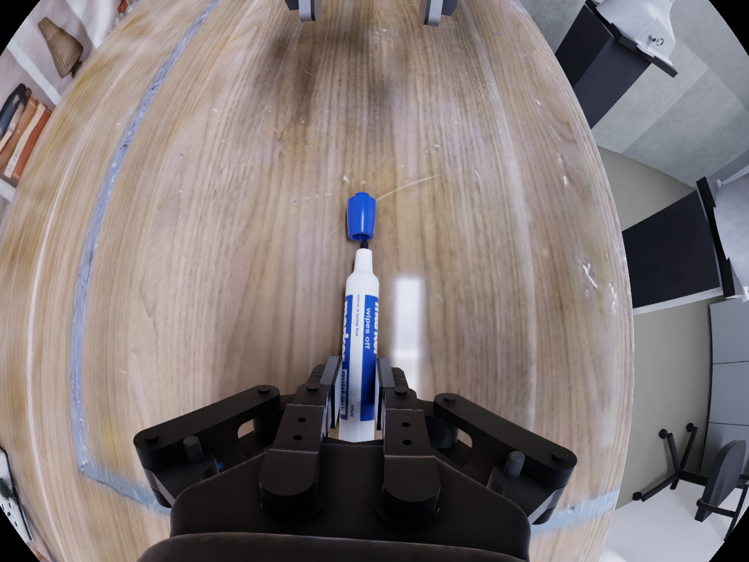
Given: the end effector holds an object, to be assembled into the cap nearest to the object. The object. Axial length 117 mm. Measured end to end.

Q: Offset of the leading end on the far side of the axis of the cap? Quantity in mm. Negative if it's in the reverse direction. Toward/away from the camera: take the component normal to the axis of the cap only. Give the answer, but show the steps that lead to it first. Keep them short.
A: Leading end at [363, 238], cap at [360, 237]
Gap along the axis ≈ 1.9 mm
Pushed straight in, it lands at [363, 234]
Its miss has a component of 2.1 px closer to the camera
Scale that way ≈ 0.61 px/mm
Offset = 2.1 / 0.61 = 3.4 mm
Final answer: -3.4
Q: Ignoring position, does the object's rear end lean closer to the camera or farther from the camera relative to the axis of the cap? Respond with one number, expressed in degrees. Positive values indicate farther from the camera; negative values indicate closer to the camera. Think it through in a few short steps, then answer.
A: If it were straight, the object would be seen about 69° from end-on
It's seen about 65° from end-on
Its rear end leans 69 - 65 = 4° closer to the camera, so its leading end points farther from the camera
Final answer: -4
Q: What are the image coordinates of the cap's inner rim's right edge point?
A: [369, 237]
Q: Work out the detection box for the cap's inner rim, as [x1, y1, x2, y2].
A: [352, 233, 369, 240]
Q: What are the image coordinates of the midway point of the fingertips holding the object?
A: [358, 379]
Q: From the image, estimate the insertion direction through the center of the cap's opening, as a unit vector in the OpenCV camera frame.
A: [0.01, -0.98, 0.22]
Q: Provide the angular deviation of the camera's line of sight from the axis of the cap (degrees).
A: 69
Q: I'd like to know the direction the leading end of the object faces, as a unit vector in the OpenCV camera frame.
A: [0.03, -0.96, 0.29]
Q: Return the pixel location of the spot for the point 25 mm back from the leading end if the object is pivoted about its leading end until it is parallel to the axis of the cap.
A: [362, 279]
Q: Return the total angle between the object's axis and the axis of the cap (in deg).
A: 5
